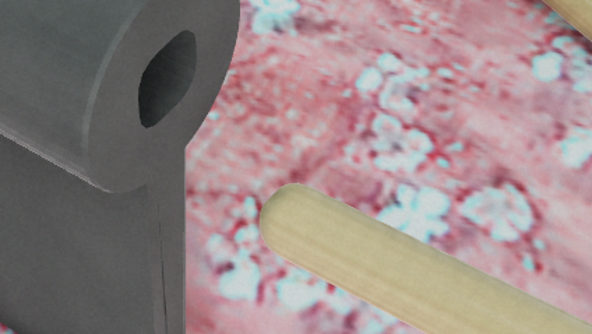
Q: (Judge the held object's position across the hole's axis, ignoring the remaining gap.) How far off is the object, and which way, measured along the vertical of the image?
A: 7 mm toward the bottom

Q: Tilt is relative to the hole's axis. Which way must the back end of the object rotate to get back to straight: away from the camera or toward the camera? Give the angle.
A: Away from the camera, 8°

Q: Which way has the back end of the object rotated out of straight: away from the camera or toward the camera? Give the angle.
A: Toward the camera, 8°

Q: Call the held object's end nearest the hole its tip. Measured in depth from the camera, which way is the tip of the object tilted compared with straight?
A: Away from the camera
